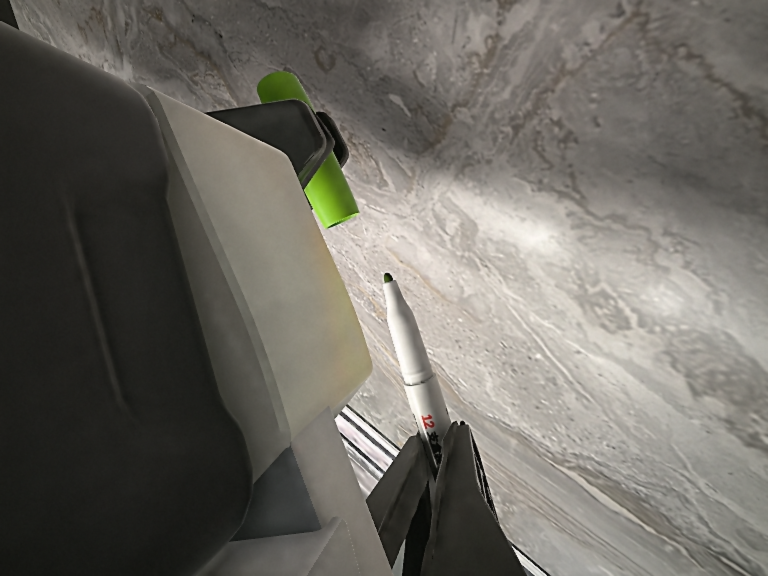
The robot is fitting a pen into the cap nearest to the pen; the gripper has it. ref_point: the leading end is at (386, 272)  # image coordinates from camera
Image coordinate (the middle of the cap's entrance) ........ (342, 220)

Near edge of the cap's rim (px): (341, 219)
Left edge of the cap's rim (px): (327, 228)
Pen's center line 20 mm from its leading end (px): (407, 338)
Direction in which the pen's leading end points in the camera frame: [-0.30, -0.95, -0.08]
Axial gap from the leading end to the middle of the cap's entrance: 18.5 mm
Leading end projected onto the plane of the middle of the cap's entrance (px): (358, 213)
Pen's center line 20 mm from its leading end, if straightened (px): (416, 334)
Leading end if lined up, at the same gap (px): (370, 279)
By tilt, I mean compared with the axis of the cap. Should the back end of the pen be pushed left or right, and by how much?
Right, 8°
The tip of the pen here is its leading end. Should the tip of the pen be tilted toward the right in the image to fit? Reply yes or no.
no
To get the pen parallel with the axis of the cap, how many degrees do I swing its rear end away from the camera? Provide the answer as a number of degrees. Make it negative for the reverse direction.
1
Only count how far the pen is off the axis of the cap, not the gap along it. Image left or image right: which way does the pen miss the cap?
Image right
